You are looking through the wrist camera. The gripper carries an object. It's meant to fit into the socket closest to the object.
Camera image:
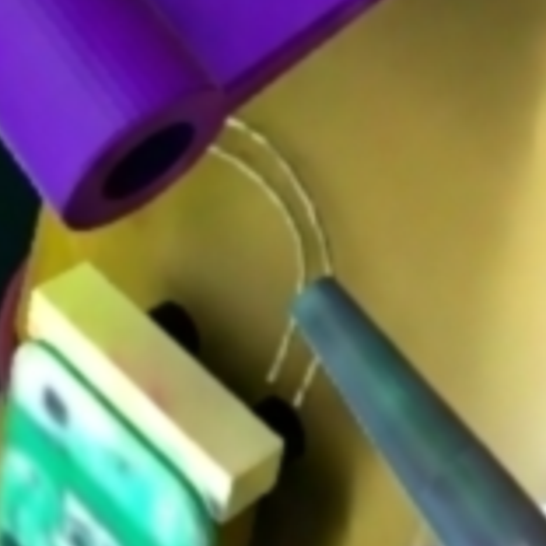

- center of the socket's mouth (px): (149, 161)
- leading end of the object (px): (311, 294)
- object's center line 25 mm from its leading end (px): (488, 524)
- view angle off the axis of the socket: 70°
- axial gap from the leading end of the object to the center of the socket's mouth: 20.6 mm
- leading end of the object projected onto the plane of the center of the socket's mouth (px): (182, 128)
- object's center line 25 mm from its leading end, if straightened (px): (491, 527)
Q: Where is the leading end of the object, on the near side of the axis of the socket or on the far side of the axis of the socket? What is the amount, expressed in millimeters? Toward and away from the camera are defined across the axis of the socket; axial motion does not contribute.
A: near side, 1.3 mm
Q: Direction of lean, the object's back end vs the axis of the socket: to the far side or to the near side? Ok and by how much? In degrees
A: near side, 6°
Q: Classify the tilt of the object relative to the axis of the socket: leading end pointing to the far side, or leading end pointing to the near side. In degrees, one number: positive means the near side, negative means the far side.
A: -6
